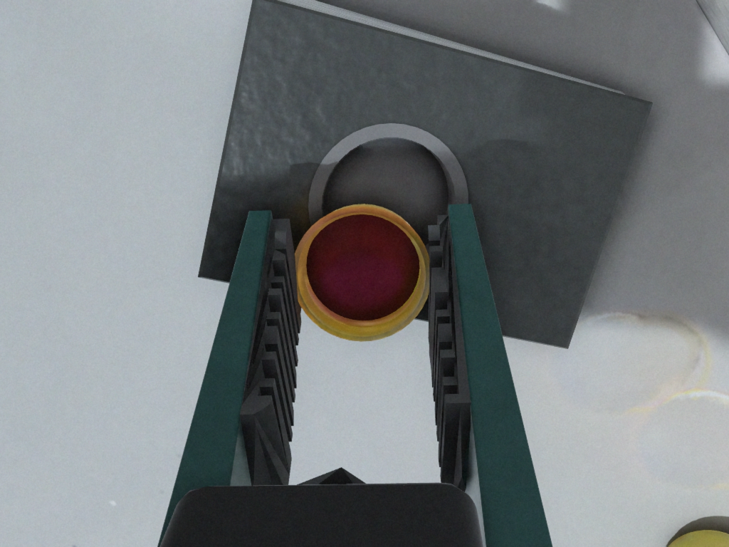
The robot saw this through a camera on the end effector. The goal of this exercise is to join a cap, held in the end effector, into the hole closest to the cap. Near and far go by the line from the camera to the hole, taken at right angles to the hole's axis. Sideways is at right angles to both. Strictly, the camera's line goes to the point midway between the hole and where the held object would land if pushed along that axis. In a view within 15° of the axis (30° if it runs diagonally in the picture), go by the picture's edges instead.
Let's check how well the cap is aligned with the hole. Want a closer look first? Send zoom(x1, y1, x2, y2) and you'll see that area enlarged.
zoom(230, 140, 600, 510)
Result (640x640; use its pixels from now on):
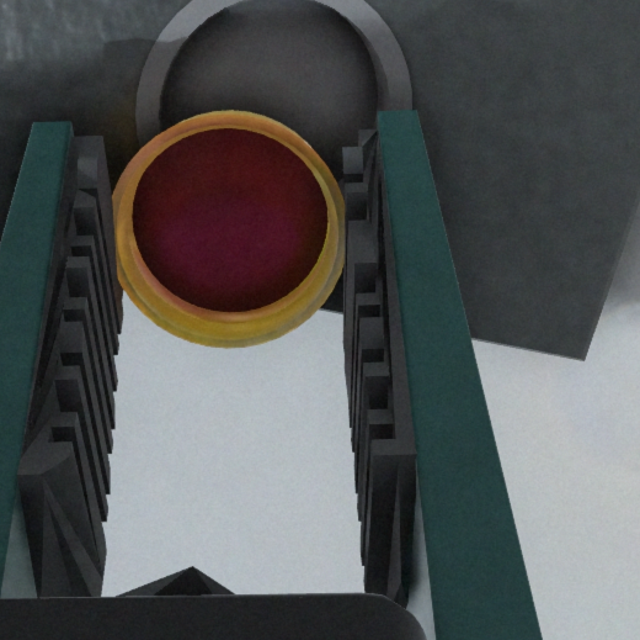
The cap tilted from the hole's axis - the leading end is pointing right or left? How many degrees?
right, 7°
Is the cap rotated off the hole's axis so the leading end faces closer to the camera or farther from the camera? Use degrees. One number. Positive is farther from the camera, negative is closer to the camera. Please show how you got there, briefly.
Leading end at [230, 212]
10 mm back along its center line: [227, 234]
If it were straight, that would be at [242, 238]
The difference has a component of 10.6 px closer to the camera
At about 8.52 px/mm, that's 10.6 / 8.52 = 1.2 mm
Its rear end leans asin(1.2 / 10) = 7° that way, so its leading end points farther from the camera
Answer: 7
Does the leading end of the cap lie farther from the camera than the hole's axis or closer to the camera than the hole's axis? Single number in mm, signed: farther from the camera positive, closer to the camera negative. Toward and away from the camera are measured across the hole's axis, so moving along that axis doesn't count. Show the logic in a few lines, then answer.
Leading end at [230, 212], hole at [275, 112]
Gap along the axis ≈ 4.0 mm
Pushed straight in, it lands at [226, 203]
Its miss has a component of 52.7 px farther from the camera
Scale that way ≈ 7.97 px/mm
Offset = 52.7 / 7.97 = 6.6 mm
Answer: 6.6
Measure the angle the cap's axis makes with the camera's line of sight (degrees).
14°
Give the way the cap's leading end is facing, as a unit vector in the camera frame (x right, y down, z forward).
[0.04, -0.25, 0.97]
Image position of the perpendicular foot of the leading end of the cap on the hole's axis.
[281, 120]
